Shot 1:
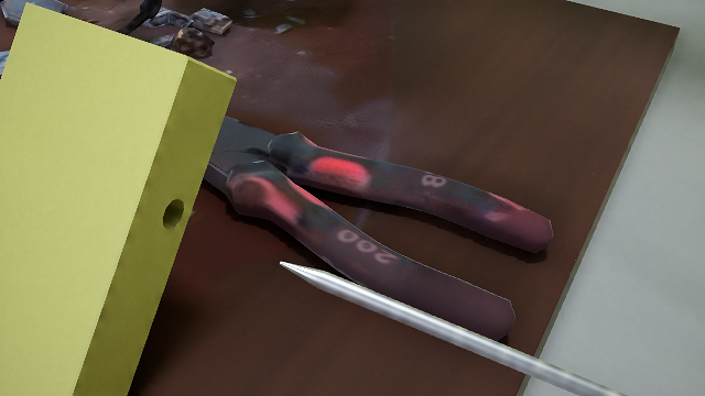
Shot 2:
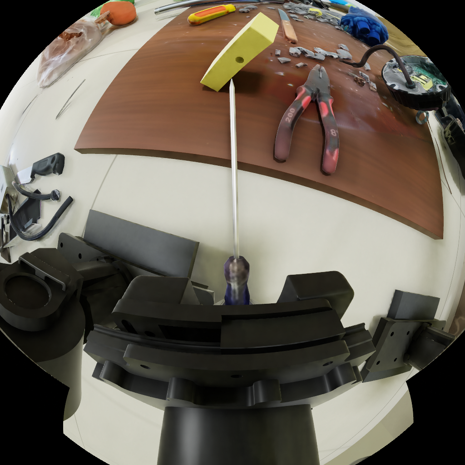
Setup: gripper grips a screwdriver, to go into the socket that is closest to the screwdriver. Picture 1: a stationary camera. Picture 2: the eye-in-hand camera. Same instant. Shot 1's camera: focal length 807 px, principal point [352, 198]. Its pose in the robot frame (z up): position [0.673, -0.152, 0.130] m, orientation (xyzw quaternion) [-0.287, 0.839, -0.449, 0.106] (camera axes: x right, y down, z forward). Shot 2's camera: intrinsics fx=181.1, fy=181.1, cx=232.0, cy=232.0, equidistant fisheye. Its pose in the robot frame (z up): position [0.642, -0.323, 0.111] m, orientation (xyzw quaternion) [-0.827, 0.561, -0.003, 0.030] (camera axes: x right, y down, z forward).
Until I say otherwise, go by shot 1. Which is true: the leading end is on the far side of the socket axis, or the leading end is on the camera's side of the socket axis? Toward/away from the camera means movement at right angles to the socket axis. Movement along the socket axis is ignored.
far side
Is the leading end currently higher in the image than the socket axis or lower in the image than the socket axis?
lower
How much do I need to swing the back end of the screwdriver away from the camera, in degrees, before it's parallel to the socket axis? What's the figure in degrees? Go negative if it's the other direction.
-21
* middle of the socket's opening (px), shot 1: [173, 213]
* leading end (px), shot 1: [279, 262]
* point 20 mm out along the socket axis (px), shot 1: [239, 241]
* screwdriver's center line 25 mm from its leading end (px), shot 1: [375, 302]
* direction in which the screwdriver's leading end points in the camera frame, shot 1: [-0.92, -0.38, -0.01]
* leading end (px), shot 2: [231, 78]
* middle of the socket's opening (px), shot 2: [239, 60]
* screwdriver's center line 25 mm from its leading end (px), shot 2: [232, 101]
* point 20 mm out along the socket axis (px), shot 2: [234, 70]
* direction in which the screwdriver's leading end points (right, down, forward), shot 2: [-0.03, -0.98, -0.19]
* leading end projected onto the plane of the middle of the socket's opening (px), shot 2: [240, 61]
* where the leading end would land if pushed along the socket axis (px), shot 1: [175, 218]
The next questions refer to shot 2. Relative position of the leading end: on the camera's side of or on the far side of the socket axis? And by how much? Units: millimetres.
1.4 mm to the far side
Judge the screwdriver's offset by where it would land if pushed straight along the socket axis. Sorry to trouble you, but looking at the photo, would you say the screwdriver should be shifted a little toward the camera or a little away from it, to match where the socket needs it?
toward
